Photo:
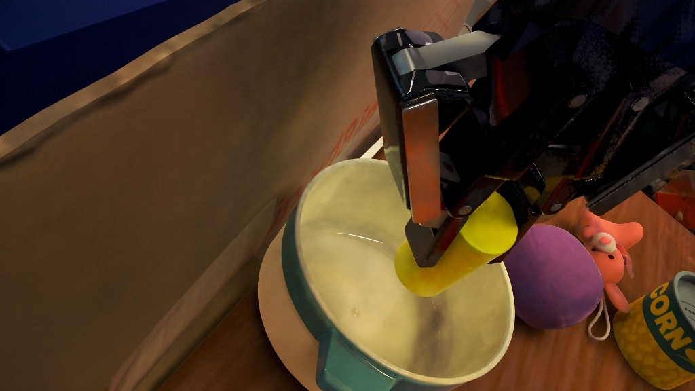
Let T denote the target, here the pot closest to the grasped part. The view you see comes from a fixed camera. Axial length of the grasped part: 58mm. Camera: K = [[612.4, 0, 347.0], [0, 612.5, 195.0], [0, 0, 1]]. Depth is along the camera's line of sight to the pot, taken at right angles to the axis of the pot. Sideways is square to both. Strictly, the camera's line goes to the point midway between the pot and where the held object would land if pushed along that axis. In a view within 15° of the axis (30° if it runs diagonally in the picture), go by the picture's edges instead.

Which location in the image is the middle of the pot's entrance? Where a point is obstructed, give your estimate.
(412, 258)

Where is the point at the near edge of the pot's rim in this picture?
(341, 323)

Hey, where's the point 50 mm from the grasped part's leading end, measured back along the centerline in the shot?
(476, 226)

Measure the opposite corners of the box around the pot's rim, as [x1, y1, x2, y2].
[301, 161, 511, 377]

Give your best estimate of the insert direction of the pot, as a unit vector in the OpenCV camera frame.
[-0.47, 0.58, 0.67]

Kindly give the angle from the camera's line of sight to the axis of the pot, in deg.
48°

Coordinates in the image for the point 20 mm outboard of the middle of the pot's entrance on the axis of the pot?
(435, 236)

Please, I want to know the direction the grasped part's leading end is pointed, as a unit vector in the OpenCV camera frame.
[-0.34, 0.42, 0.84]

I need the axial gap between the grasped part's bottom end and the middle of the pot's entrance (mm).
4.1 mm

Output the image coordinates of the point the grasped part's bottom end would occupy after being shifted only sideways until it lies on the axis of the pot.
(417, 254)

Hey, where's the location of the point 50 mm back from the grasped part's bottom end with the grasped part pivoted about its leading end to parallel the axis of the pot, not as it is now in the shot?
(487, 207)

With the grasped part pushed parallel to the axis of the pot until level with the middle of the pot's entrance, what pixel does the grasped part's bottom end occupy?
(417, 271)

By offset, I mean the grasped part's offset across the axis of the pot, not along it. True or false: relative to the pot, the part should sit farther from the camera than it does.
True

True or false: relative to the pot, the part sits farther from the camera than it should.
False

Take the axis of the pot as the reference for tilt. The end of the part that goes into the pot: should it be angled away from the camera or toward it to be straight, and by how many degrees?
Toward the camera, 15°

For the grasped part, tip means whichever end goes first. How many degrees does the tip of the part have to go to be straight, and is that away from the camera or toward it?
15°, toward the camera
